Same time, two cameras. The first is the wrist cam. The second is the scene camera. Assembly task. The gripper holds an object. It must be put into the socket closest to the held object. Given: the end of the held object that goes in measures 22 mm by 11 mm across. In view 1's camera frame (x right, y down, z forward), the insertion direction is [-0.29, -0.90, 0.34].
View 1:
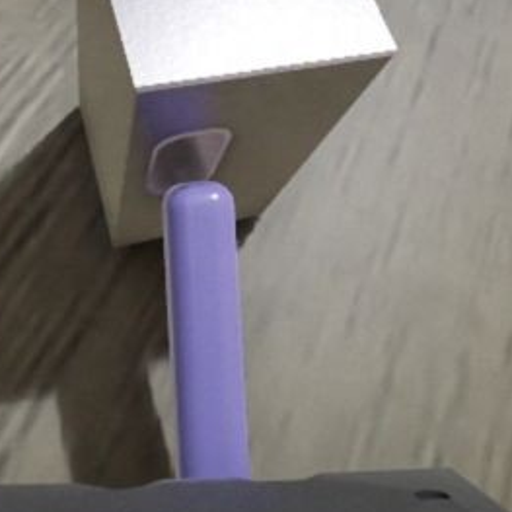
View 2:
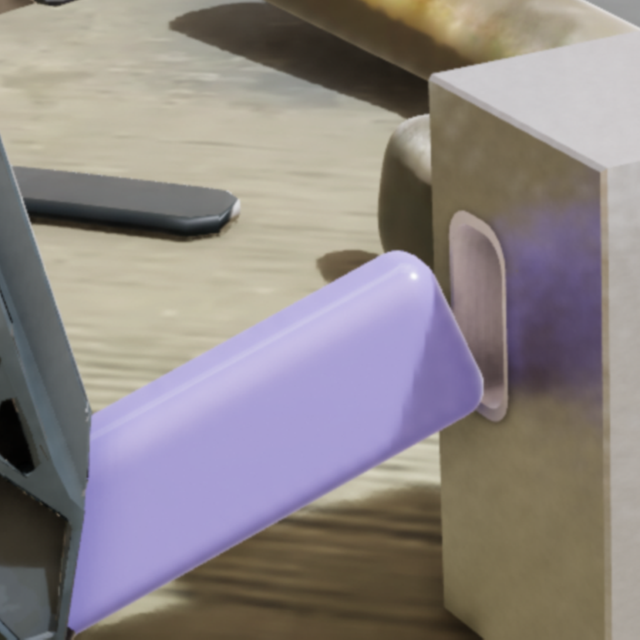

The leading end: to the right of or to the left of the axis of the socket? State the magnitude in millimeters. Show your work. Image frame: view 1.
Leading end at (194, 182), socket at (184, 164)
Gap along the axis ≈ 3.9 mm
Pushed straight in, it lands at (188, 162)
Its miss has a component of 4.0 px right
Scale that way ≈ 5.66 px/mm
Offset = 4.0 / 5.66 = 0.7 mm
Answer: right, 0.7 mm
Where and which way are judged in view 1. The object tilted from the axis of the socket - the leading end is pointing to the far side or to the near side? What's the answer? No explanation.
near side
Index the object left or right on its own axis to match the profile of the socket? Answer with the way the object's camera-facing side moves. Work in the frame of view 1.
right
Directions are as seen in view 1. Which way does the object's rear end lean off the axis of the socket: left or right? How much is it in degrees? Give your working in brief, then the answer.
Leading end at (194, 182)
30 mm back along its center line: (203, 356)
If it were straight, that would be at (246, 356)
The difference has a component of 42.8 px left
At about 6.11 px/mm, that's 42.8 / 6.11 = 7.0 mm
Its rear end leans asin(7.0 / 30) = 13° that way, so its leading end points right
Answer: left, 13°
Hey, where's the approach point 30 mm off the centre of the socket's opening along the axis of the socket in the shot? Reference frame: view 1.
(234, 333)
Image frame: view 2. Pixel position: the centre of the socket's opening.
(478, 316)
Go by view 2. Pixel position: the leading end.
(452, 319)
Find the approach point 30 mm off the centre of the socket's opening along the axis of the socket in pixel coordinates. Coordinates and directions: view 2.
(258, 369)
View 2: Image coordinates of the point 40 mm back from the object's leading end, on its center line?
(164, 479)
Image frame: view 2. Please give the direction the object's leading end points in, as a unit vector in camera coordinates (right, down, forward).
[0.87, -0.48, 0.11]
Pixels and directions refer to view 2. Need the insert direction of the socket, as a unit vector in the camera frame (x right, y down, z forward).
[0.90, -0.20, 0.39]
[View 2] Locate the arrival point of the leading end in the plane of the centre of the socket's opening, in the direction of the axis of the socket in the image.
(480, 312)
